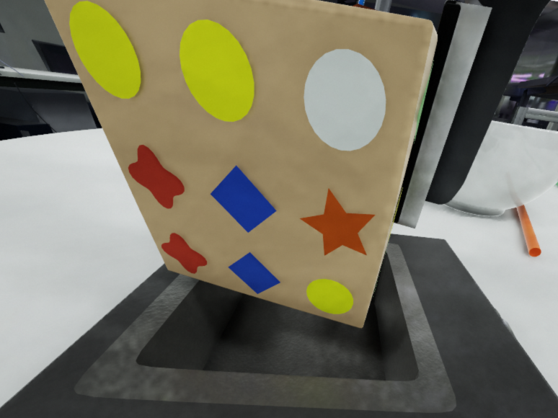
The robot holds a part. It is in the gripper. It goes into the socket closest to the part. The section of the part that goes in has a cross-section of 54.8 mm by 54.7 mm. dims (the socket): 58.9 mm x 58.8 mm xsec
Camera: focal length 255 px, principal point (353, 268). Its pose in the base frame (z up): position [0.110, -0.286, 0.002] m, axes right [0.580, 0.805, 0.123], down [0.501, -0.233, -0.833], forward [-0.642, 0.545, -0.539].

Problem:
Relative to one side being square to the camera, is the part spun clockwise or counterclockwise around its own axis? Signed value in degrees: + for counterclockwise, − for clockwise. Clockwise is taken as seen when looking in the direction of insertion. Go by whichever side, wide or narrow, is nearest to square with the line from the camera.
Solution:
-23

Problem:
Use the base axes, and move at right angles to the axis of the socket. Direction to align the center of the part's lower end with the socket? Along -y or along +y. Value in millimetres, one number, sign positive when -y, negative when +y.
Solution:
6

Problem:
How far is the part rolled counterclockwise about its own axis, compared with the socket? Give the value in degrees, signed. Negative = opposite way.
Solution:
-15

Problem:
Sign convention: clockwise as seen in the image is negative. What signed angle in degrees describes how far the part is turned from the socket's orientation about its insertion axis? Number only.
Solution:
-15

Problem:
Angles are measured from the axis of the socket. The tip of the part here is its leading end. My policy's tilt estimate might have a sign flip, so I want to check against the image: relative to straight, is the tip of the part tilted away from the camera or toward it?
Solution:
The tip is tilted away from the camera.

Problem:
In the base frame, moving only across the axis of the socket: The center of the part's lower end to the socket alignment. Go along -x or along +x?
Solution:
+x

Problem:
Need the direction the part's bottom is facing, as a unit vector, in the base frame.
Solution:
[-0.12, 0.07, -0.99]

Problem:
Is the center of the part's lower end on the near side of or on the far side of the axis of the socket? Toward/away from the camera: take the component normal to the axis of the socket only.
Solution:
Far side

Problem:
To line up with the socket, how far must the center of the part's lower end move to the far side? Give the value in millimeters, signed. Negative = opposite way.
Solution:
-14

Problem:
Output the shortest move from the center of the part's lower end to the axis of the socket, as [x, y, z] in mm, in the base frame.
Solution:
[13.0, -6.2, 0.0]
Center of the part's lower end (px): (302, 244)
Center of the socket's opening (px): (302, 287)
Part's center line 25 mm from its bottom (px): (303, 168)
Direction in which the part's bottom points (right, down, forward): [-0.14, 0.75, 0.65]
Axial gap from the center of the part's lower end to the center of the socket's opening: 7 mm
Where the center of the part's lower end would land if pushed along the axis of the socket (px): (302, 261)
